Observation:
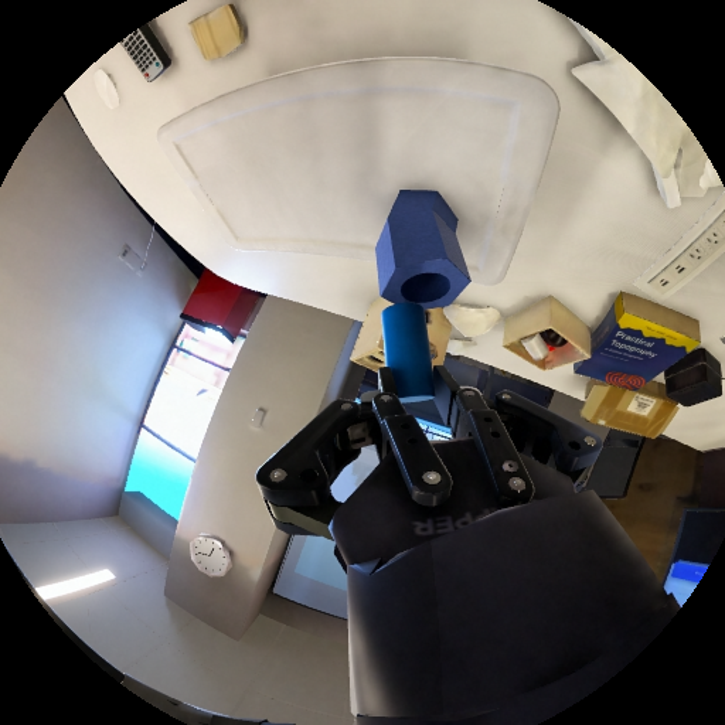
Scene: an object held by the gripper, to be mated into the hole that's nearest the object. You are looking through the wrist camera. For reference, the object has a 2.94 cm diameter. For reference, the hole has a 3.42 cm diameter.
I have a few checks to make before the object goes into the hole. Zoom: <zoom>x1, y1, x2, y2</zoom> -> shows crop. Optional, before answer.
<zoom>290, 220, 480, 410</zoom>
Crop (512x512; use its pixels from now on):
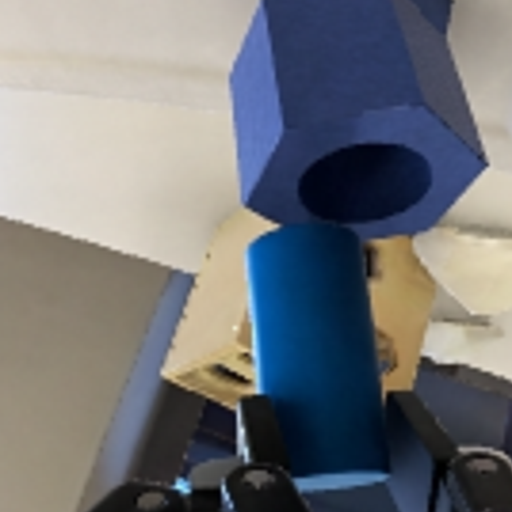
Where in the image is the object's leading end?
[303, 248]
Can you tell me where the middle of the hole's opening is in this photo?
[365, 185]
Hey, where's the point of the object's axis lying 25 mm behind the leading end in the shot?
[314, 342]
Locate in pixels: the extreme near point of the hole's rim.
[361, 143]
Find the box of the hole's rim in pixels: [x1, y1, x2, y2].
[297, 142, 432, 223]
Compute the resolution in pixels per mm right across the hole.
4.0
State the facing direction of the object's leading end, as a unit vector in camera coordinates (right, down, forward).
[-0.05, -0.96, 0.26]
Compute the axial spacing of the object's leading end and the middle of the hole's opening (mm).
11.3
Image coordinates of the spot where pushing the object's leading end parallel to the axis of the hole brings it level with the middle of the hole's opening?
[298, 211]
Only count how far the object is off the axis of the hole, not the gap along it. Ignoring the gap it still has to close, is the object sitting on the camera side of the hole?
No
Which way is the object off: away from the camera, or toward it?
away
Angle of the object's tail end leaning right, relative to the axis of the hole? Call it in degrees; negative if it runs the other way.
-1
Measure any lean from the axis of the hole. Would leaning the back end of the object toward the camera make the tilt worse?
No
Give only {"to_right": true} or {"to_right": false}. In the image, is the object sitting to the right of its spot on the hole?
{"to_right": false}
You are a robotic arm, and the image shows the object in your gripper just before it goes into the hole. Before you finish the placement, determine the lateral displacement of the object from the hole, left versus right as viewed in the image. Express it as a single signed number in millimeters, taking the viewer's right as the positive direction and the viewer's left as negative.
-17.8 mm
